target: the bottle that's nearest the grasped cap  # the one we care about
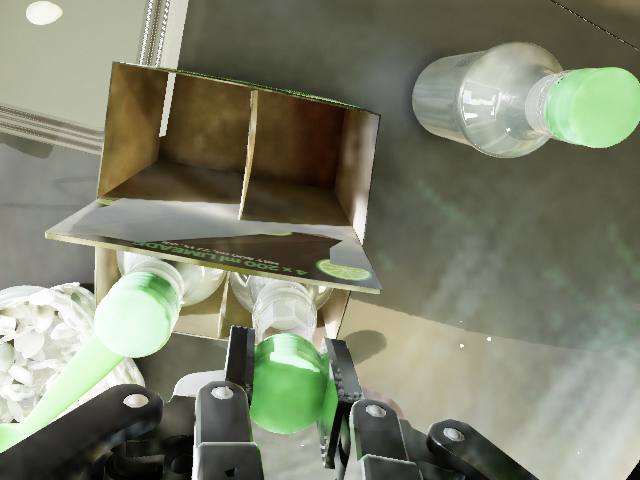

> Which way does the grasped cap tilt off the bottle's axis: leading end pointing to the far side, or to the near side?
far side
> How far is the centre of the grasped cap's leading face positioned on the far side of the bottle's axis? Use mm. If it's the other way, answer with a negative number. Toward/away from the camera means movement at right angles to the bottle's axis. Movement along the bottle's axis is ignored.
2.2
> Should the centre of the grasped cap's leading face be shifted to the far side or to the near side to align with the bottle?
near side
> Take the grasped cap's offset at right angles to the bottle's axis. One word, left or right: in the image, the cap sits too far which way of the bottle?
left
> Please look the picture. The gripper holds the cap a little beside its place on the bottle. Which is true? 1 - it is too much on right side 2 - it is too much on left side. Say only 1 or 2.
2
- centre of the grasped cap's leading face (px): (284, 369)
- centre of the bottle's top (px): (285, 341)
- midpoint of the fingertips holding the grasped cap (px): (284, 359)
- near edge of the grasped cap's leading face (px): (283, 332)
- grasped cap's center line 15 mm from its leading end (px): (286, 392)
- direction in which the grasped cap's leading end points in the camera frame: [-0.11, -0.21, 0.97]
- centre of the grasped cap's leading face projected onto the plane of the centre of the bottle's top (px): (283, 346)
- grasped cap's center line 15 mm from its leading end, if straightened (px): (284, 396)
